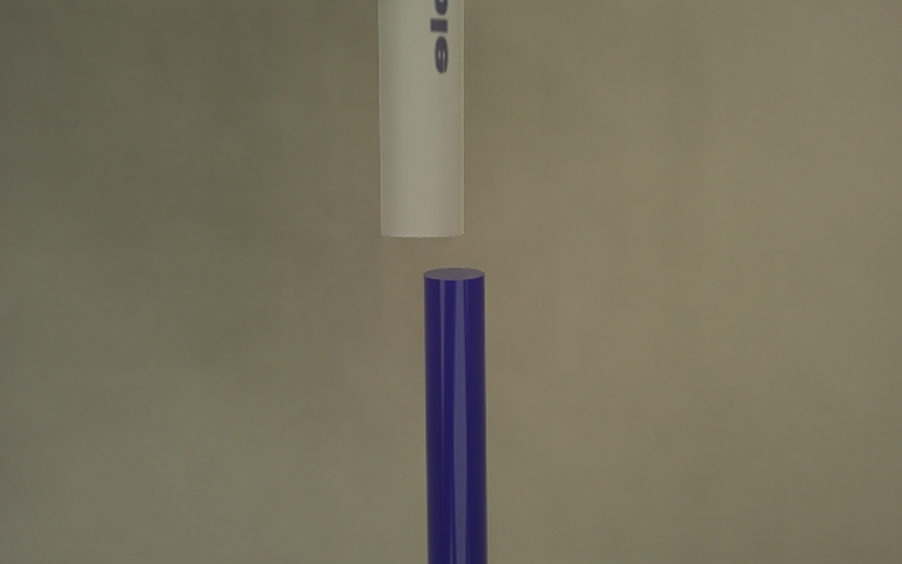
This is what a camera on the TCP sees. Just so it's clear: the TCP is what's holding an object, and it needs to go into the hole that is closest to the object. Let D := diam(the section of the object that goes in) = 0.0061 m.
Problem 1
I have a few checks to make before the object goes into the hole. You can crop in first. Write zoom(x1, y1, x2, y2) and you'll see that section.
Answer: zoom(230, 54, 740, 564)
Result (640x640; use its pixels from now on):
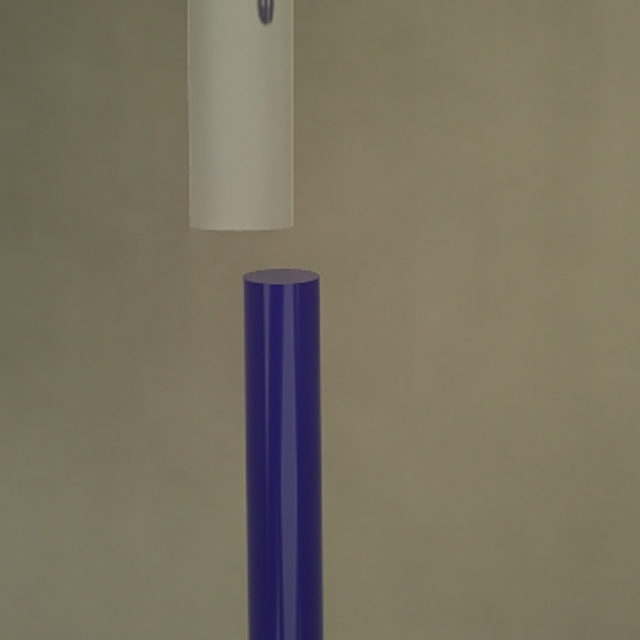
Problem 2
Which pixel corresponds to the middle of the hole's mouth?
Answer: [241, 225]
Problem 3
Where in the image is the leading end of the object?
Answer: [281, 276]
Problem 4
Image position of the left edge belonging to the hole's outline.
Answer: [198, 226]
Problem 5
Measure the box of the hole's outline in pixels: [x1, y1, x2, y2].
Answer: [199, 222, 284, 229]
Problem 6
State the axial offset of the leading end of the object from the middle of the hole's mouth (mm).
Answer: 3.7
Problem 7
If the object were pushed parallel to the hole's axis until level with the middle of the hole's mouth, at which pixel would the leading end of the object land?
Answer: [281, 228]
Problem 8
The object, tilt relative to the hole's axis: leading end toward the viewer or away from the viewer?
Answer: toward
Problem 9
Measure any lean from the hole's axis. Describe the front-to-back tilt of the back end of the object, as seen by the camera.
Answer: Leaning away from the camera
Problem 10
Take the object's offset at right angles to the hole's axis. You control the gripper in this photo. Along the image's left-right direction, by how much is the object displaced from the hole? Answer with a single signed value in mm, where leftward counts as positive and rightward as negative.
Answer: -3.1 mm
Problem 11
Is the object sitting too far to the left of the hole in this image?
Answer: No
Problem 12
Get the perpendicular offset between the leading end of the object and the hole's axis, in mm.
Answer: 4.3
